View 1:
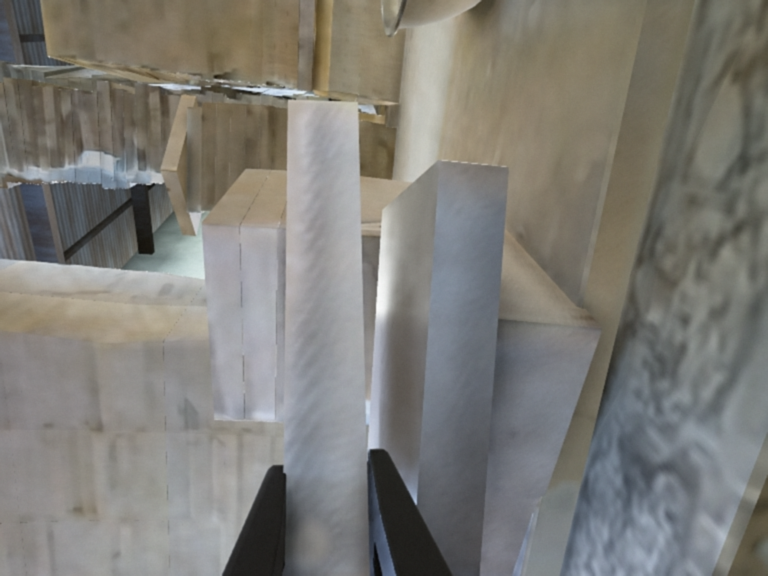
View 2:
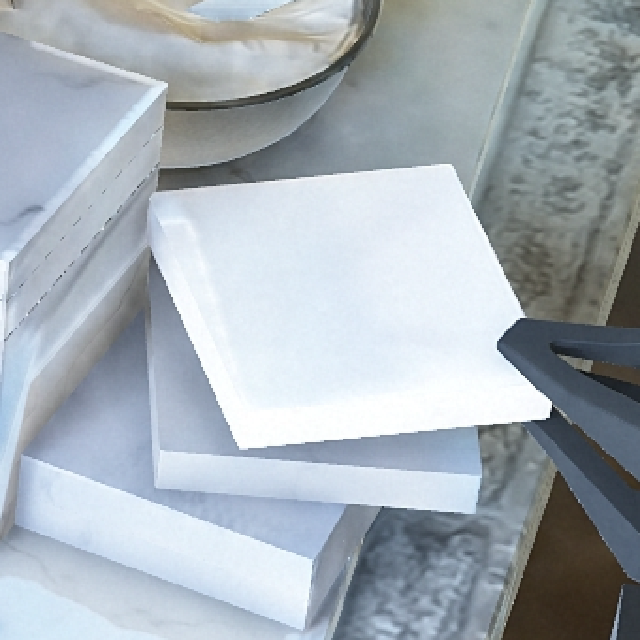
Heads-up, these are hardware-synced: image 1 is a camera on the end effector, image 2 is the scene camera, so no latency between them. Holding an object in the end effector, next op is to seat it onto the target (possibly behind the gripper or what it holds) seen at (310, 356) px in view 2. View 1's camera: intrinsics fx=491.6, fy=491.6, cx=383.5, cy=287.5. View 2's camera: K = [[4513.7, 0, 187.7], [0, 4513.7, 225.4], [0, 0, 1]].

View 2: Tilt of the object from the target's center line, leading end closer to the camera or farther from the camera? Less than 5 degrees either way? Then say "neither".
neither
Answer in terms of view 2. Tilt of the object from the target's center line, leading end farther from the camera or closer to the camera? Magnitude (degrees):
4 degrees farther
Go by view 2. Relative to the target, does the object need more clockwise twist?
Yes.
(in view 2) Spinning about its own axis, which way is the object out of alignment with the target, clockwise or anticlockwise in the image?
It's out anticlockwise.
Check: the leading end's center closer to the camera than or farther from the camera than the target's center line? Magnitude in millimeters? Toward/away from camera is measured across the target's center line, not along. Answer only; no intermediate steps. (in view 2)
2.1 mm farther
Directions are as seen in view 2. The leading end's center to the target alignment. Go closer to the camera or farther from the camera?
closer
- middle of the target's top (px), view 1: [390, 353]
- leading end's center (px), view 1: [348, 352]
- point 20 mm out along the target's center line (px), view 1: [325, 350]
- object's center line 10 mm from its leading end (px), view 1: [313, 353]
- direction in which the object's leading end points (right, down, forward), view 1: [0.99, 0.00, 0.13]
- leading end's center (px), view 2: [342, 321]
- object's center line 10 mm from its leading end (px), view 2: [346, 297]
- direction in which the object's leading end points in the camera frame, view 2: [-0.10, 0.75, 0.66]
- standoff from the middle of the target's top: 13.5 mm
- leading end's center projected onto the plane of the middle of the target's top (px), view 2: [338, 356]
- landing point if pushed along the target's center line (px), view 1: [394, 354]
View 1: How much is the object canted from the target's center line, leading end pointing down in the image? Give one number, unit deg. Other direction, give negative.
-4
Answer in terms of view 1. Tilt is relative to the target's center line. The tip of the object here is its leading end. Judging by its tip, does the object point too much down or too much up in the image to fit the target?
up
